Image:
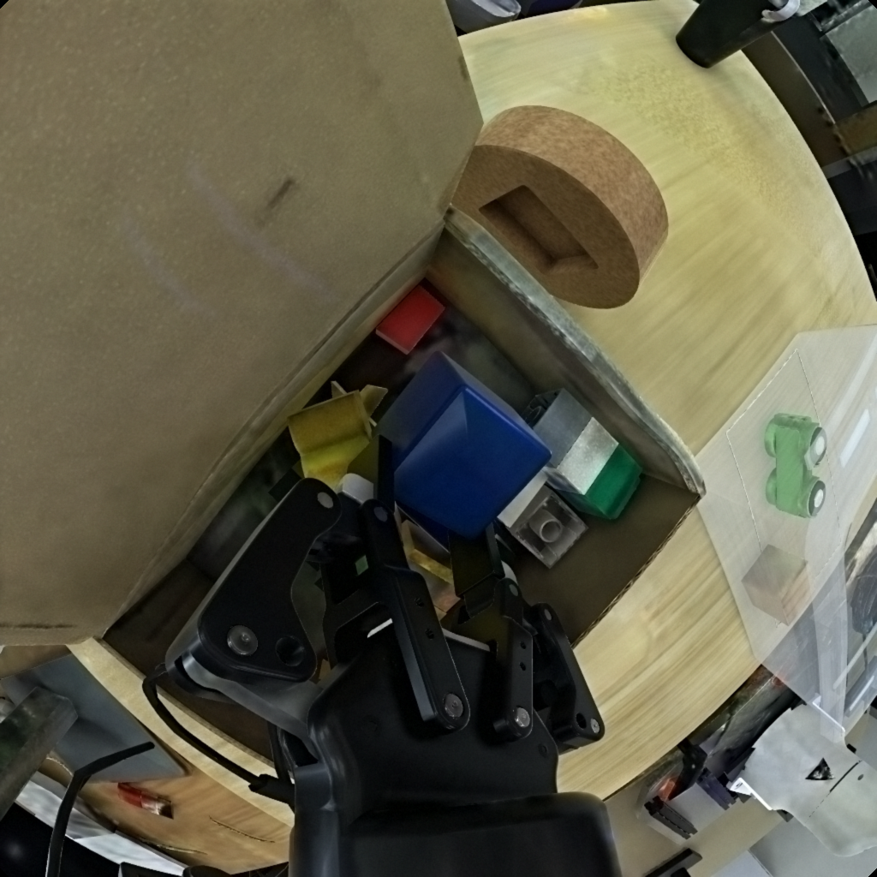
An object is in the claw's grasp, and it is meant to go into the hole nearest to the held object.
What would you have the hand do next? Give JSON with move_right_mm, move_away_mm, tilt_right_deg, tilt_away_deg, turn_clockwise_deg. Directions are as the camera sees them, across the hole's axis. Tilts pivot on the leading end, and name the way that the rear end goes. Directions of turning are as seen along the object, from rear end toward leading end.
{"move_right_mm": -26.9, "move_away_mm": 11.8, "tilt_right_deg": 4, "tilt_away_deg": -13, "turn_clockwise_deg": -1}
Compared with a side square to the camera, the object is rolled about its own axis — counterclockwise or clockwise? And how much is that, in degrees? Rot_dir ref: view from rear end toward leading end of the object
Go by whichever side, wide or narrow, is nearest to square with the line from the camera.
clockwise, 28°
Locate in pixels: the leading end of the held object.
(494, 397)
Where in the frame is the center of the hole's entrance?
(535, 235)
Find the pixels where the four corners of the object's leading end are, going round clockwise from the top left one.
(436, 346), (514, 409), (556, 455), (464, 381)
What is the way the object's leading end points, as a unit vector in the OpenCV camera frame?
[0.63, -0.74, -0.23]
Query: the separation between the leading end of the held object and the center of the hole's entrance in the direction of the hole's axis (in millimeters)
75.8 mm
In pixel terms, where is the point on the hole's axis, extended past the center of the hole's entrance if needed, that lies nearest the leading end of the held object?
(438, 362)
